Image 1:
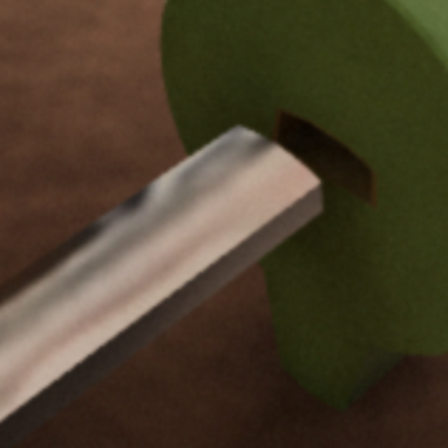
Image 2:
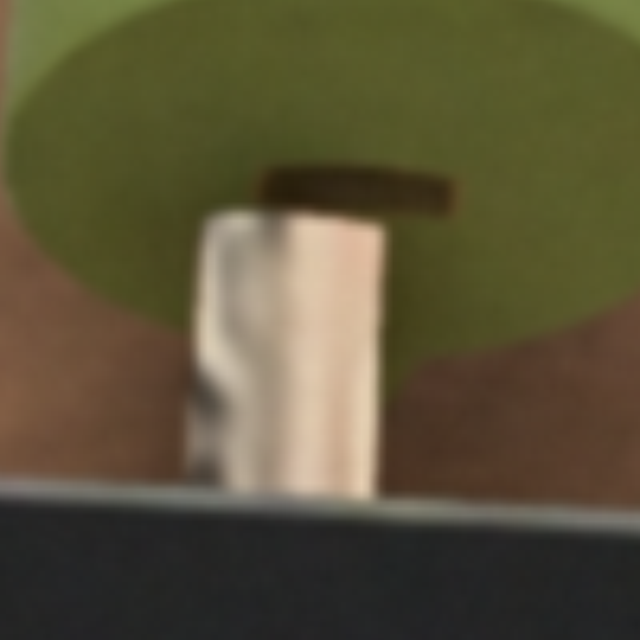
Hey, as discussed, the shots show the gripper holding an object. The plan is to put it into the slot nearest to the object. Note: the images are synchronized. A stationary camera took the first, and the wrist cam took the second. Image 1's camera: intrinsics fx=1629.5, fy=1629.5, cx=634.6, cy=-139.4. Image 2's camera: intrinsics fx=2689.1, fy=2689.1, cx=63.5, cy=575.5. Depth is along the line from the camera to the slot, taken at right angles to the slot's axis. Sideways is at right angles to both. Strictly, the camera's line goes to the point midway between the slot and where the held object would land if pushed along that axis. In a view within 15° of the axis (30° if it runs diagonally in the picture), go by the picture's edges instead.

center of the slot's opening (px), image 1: [325, 152]
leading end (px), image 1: [278, 163]
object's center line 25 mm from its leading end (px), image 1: [87, 299]
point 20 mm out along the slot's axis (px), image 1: [179, 258]
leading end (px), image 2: [292, 233]
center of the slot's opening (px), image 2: [358, 188]
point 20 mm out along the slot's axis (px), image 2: [351, 442]
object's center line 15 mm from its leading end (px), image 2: [283, 422]
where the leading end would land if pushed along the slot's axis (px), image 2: [293, 204]
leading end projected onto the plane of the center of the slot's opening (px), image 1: [294, 151]

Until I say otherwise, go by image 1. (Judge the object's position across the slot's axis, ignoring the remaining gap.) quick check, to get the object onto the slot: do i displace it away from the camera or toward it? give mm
toward the camera, 4.7 mm

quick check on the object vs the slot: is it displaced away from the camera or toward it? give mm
away from the camera, 4.7 mm
